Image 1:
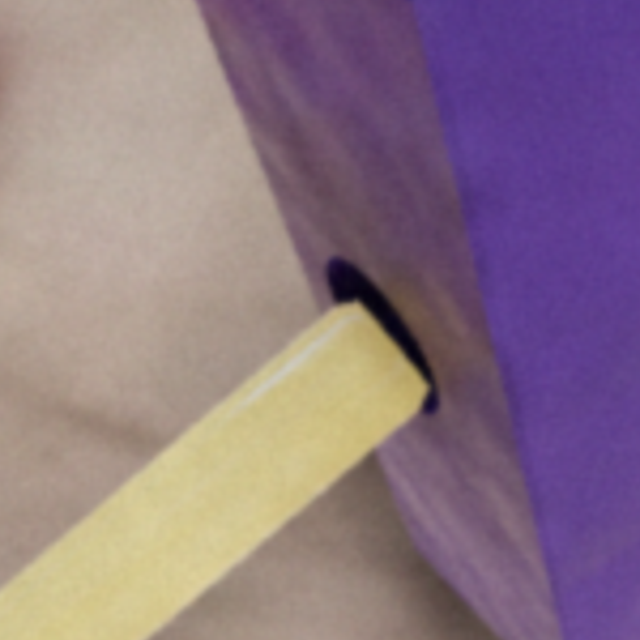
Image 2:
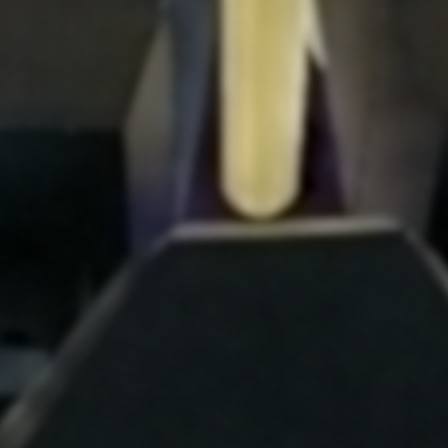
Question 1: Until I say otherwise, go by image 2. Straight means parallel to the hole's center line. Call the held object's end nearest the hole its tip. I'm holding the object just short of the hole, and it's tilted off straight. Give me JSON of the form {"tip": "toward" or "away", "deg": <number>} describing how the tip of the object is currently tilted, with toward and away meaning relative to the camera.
{"tip": "toward", "deg": 15}

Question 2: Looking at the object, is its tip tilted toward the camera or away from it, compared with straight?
toward

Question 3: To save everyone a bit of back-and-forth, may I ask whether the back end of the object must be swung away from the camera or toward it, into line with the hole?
Toward

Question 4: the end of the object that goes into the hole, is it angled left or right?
right

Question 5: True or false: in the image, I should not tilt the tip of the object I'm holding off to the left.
False

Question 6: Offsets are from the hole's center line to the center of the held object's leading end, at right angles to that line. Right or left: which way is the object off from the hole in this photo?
It's off to the left.

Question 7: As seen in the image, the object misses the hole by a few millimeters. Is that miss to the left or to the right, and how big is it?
To the left, 2.2 mm

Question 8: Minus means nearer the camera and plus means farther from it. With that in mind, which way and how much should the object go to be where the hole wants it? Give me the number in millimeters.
+6.2 mm
